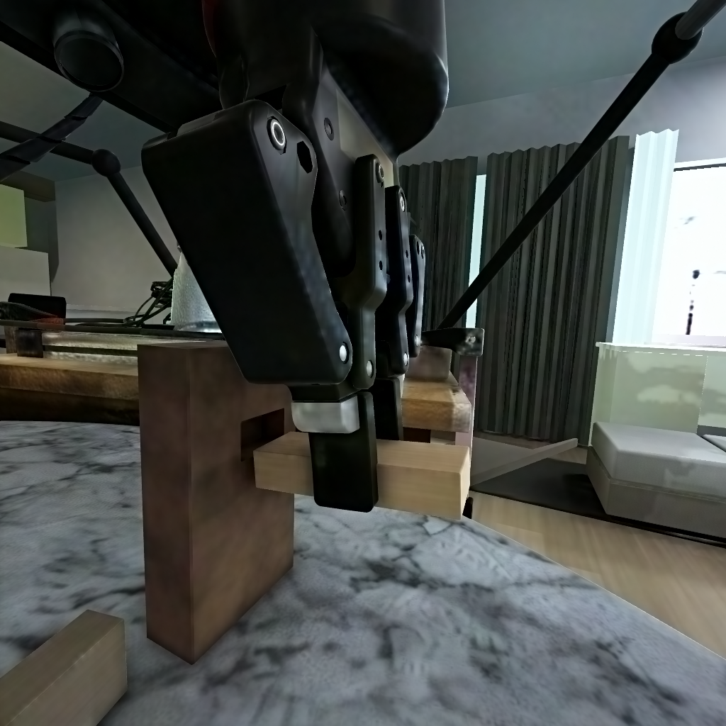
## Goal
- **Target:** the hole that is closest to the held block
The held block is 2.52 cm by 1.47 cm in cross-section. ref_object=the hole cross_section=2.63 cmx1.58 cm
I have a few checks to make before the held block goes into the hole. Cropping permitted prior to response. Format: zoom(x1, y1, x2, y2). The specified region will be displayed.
zoom(160, 290, 560, 690)
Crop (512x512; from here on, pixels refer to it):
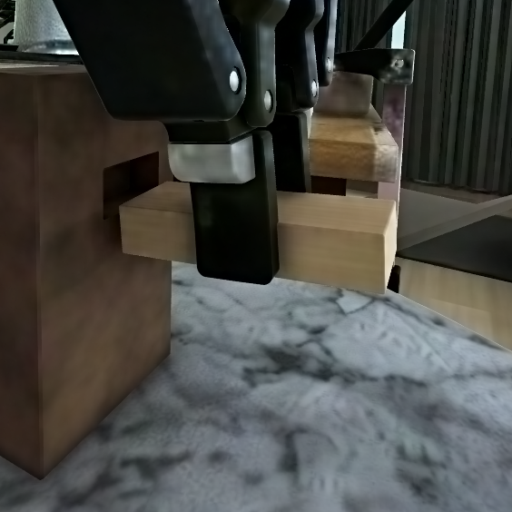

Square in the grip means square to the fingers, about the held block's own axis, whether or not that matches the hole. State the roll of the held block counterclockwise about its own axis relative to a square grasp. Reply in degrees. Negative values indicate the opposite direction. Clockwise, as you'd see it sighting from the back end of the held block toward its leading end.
+1

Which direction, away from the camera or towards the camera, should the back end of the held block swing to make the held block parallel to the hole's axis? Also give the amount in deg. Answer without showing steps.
towards, 1°

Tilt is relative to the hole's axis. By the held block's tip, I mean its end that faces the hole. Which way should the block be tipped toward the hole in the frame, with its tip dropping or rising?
rising

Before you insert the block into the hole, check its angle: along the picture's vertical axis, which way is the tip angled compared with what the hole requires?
Down

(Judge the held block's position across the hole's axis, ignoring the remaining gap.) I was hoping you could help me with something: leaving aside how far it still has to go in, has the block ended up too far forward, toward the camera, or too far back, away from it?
back

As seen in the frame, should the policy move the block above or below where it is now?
Above

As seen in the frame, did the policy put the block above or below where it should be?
Below
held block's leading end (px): (145, 214)
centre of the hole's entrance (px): (133, 183)
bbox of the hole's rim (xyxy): [103, 150, 158, 220]
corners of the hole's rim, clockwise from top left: (103, 168), (158, 150), (158, 195), (103, 220)
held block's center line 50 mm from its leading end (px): (296, 232)
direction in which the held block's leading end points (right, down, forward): [-0.92, 0.00, 0.38]
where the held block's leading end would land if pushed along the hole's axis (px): (132, 211)
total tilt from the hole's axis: 5°
